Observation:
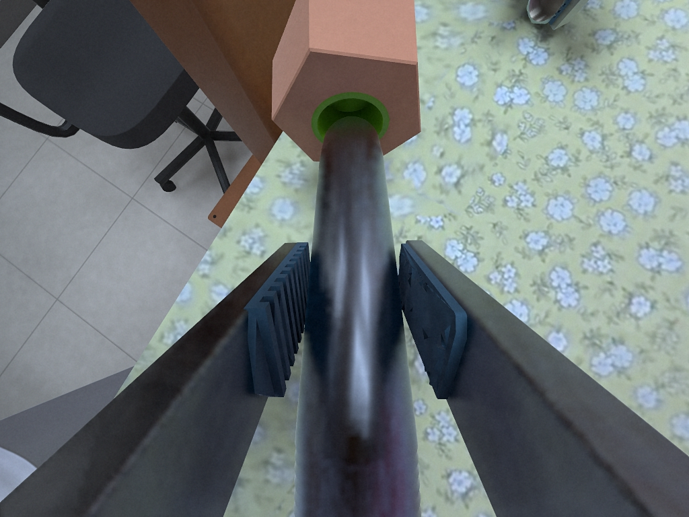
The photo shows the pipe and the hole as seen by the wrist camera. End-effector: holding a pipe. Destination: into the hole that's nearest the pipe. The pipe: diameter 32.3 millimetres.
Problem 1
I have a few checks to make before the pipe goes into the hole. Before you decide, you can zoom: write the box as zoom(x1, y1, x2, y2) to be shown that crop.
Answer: zoom(200, 20, 600, 420)
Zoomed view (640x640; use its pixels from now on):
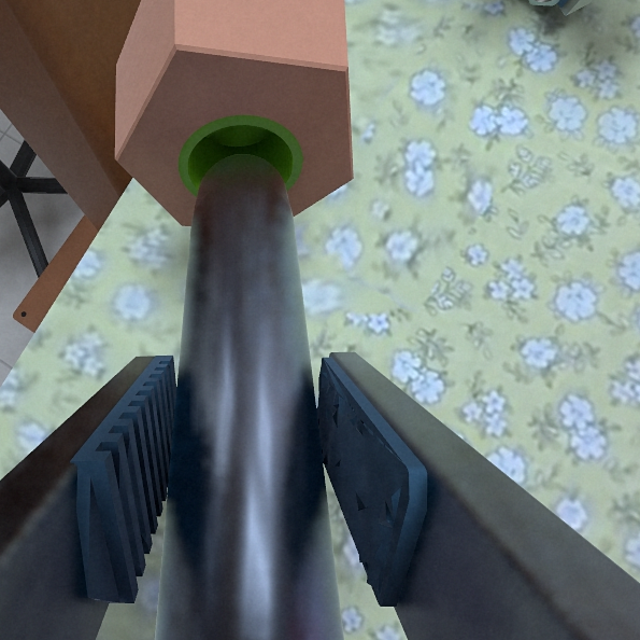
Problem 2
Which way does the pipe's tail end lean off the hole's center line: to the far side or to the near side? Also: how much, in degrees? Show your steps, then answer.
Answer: If it were straight, the pipe would be seen about 55° from end-on
It's seen about 34° from end-on
Its tail end leans 55 - 34 = 21° to the near side, so its leading end points to the far side
Answer: 21 degrees to the near side
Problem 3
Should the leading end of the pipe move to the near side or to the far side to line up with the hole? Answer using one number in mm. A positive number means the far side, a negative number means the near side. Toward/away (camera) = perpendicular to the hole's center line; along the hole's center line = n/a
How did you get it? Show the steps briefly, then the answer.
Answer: Leading end at (241, 198), hole at (240, 171)
Gap along the axis ≈ 11.3 mm
Pushed straight in, it lands at (241, 166)
Its miss has a component of 4.0 px to the near side
Scale that way ≈ 2.15 px/mm
Offset = 4.0 / 2.15 = 1.9 mm
Answer: 1.9
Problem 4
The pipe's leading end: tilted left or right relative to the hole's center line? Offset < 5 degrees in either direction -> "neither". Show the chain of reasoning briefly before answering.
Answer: Leading end at (241, 198)
50 mm back along its center line: (243, 317)
If it were straight, that would be at (245, 343)
The difference has a component of 1.0 px left
At about 3.35 px/mm, that's 1.0 / 3.35 = 0.3 mm
Its tail end leans asin(0.3 / 50) = 0° that way
Answer: neither
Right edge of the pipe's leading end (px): (285, 196)
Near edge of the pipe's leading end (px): (240, 151)
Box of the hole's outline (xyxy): [187, 125, 293, 204]
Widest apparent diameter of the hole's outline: 106 px
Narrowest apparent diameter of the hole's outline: 79 px
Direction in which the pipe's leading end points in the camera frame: [0.00, -0.90, 0.44]
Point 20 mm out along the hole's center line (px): (241, 225)
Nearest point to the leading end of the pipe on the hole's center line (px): (240, 201)
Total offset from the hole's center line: 1.9 mm
